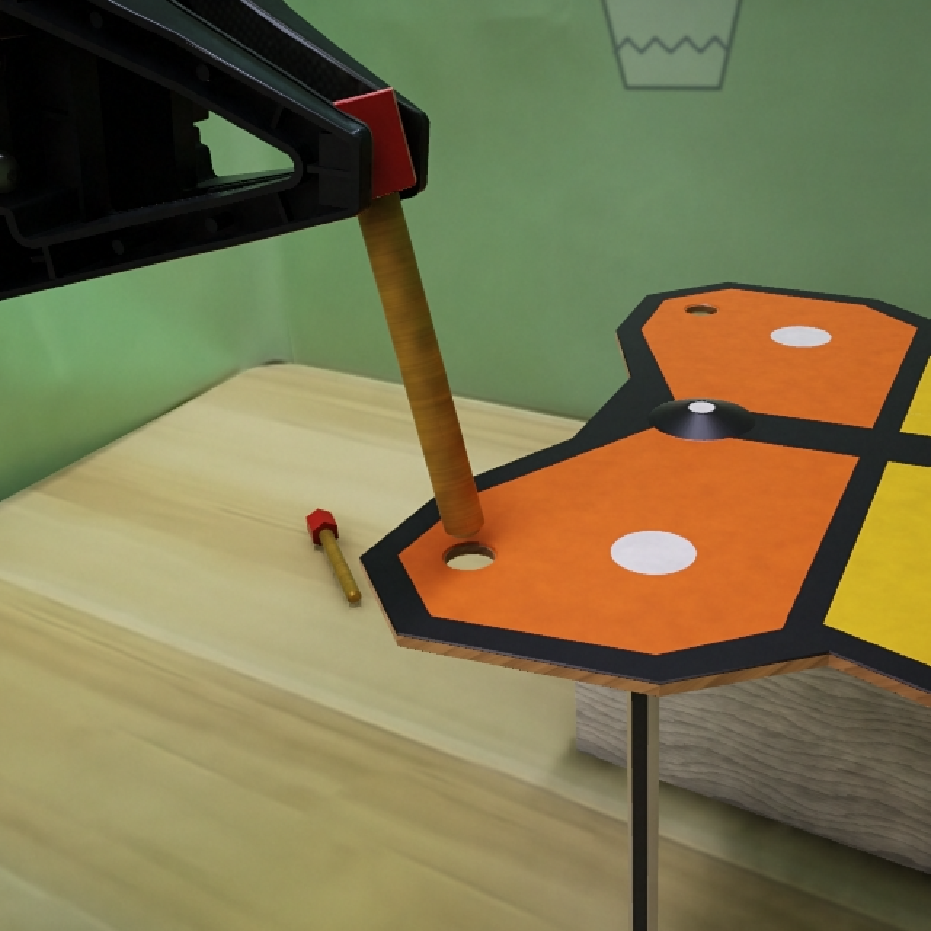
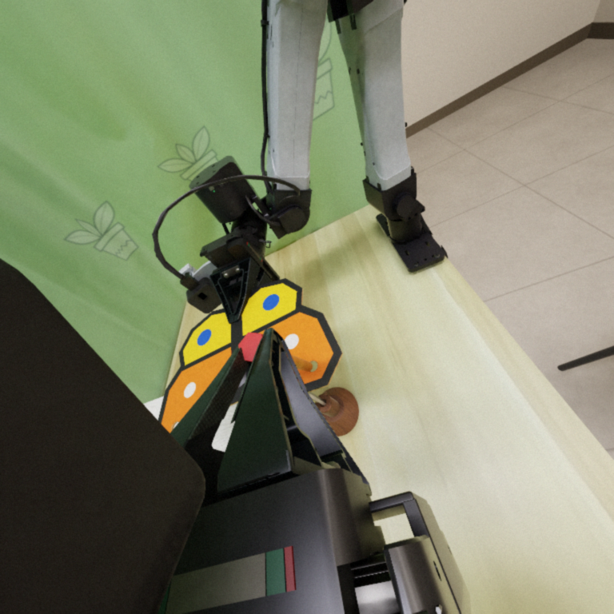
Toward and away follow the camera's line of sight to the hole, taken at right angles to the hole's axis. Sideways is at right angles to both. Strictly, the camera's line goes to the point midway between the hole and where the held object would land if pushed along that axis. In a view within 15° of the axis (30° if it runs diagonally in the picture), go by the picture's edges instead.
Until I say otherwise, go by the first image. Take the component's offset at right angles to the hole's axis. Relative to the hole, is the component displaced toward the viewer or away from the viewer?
Away from the viewer
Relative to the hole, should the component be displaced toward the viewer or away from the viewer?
Toward the viewer
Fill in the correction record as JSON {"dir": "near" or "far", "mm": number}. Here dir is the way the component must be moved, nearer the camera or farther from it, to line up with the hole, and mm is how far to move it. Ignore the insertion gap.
{"dir": "near", "mm": 2}
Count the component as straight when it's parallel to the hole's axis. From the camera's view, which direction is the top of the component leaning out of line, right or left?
Left
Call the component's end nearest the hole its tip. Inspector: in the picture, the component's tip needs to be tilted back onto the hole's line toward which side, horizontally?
Left
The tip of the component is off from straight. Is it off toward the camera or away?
toward
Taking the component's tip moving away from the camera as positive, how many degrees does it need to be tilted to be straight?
6.1°
